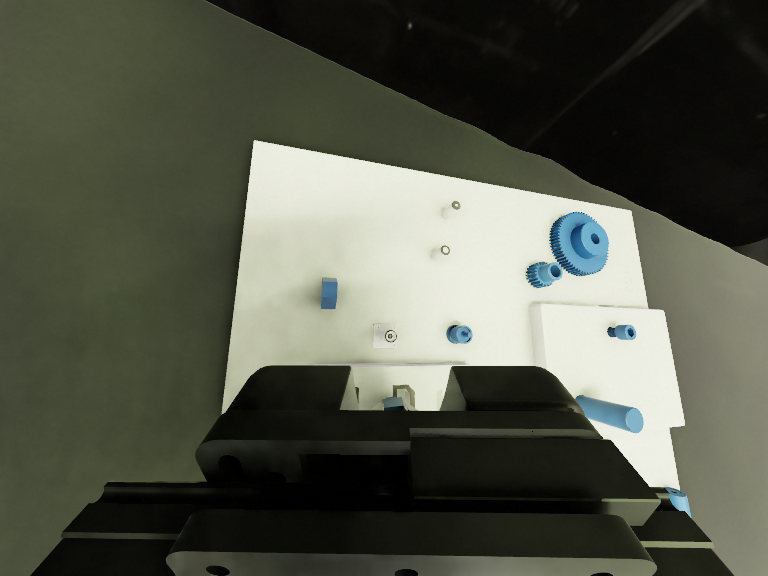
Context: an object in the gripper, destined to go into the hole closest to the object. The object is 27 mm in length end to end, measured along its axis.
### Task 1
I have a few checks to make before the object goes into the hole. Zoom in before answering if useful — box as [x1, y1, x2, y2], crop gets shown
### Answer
[350, 340, 450, 440]
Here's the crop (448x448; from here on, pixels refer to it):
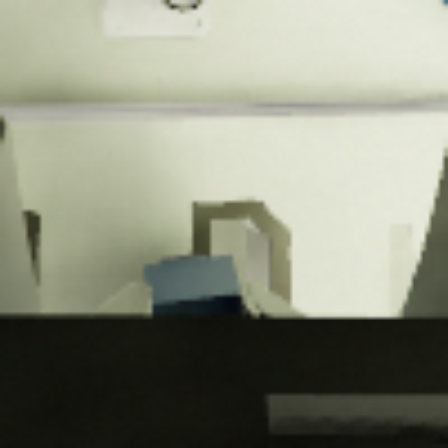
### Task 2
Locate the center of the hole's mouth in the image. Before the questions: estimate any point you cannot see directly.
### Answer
(241, 282)
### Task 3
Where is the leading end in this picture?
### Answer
(194, 313)
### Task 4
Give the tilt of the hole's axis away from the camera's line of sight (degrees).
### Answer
24
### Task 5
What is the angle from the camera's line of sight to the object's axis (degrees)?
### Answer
18
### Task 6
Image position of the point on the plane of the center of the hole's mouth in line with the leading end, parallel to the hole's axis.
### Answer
(185, 305)
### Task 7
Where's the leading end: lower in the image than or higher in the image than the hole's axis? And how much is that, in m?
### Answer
0.0026 m lower
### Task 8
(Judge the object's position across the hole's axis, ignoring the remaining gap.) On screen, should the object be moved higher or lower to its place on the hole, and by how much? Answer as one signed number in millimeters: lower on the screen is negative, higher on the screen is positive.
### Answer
+2.6 mm
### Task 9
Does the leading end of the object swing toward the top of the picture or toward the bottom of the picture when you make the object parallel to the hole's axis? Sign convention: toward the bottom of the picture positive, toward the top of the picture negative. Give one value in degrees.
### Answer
2
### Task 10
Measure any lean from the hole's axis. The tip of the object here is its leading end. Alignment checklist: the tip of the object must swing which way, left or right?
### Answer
left
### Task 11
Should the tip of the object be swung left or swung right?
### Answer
It should be swung left.
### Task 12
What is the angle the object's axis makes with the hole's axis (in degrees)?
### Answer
15
